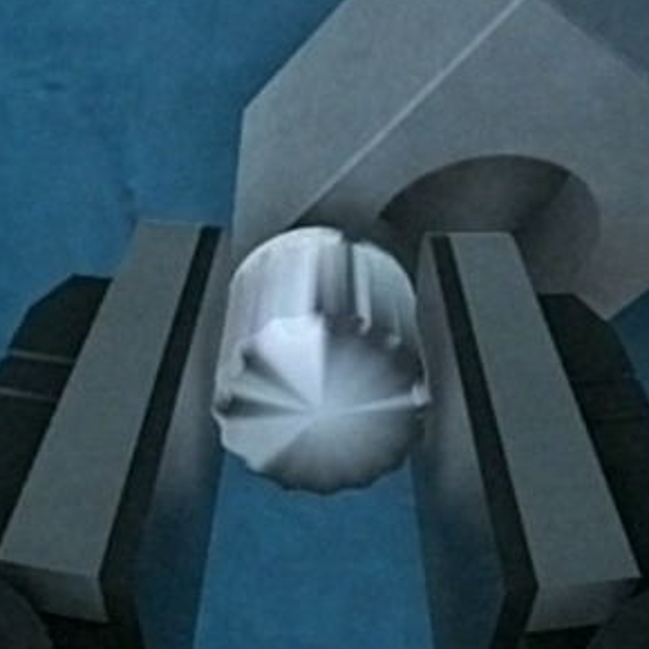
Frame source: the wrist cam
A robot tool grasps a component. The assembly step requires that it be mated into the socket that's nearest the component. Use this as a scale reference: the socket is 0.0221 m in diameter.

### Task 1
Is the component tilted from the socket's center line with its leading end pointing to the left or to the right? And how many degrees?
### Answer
left, 3°
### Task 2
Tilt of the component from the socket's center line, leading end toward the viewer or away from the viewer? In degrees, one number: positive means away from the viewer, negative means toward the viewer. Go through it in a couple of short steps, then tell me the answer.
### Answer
If it were straight, the component would be seen about 51° from end-on
It's seen about 23° from end-on
Its tail end leans 51 - 23 = 28° toward the viewer, so its leading end points away from the viewer
Final answer: 28
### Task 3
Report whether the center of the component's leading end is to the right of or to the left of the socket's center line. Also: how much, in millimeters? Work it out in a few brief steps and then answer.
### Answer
Leading end at (320, 316), socket at (485, 244)
Gap along the axis ≈ 5.6 mm
Pushed straight in, it lands at (319, 270)
Its miss has a component of 168.1 px to the left
Scale that way ≈ 10.78 px/mm
Offset = 168.1 / 10.78 = 15.6 mm
Final answer: left, 15.6 mm
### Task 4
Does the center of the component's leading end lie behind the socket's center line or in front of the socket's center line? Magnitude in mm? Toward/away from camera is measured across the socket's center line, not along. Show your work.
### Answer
Leading end at (320, 316), socket at (485, 244)
Gap along the axis ≈ 5.6 mm
Pushed straight in, it lands at (319, 270)
Its miss has a component of 6.8 px away from the viewer
Scale that way ≈ 7.12 px/mm
Offset = 6.8 / 7.12 = 1.0 mm
Final answer: behind, 1.0 mm
